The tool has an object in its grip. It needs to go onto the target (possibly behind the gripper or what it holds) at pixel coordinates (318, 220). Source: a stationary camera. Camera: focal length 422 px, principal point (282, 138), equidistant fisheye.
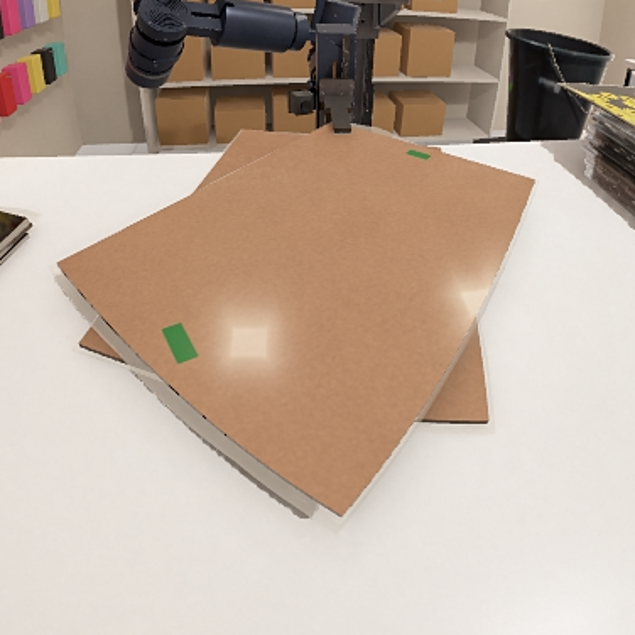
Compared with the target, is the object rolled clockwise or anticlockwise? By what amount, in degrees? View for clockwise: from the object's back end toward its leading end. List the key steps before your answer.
Across its leading end, its midline runs from (230, 176) to (494, 287)
Matched to the target, that would run from (192, 207) to (498, 237)
So it's rolled about 27° clockwise
So: Clockwise, 27°
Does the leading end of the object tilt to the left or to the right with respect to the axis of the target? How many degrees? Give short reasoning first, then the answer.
Leading end at (342, 225)
10 mm back along its center line: (343, 212)
If it were straight, that would be at (343, 213)
The difference has a component of 0.2 px to the left
At about 1.58 px/mm, that's 0.2 / 1.58 = 0.1 mm
Its back end leans asin(0.1 / 10) = 1° that way, so its leading end points to the right
So: Right, 1°
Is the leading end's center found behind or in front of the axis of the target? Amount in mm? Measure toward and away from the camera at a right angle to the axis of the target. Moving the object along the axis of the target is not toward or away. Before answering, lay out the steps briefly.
Leading end at (342, 225), target at (318, 220)
Gap along the axis ≈ 11.7 mm
Pushed straight on, it lands at (340, 240)
Its miss has a component of 17.7 px toward the viewer
Scale that way ≈ 0.88 px/mm
Offset = 17.7 / 0.88 = 20.1 mm
So: In front, 20.1 mm
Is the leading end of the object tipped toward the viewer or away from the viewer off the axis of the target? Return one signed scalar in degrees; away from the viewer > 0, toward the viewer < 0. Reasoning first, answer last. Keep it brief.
If it were straight, the object would be seen about 54° from end-on
It's seen about 55° from end-on
Its back end leans 55 - 54 = 1° away from the viewer, so its leading end points toward the viewer
So: -1
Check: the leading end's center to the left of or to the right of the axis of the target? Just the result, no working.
Right
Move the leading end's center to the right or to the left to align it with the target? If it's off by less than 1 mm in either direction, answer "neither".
Left
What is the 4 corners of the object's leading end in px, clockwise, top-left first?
(52, 267), (338, 120), (539, 178), (337, 528)
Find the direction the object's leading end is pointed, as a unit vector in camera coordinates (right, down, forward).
[0.02, 0.91, 0.40]
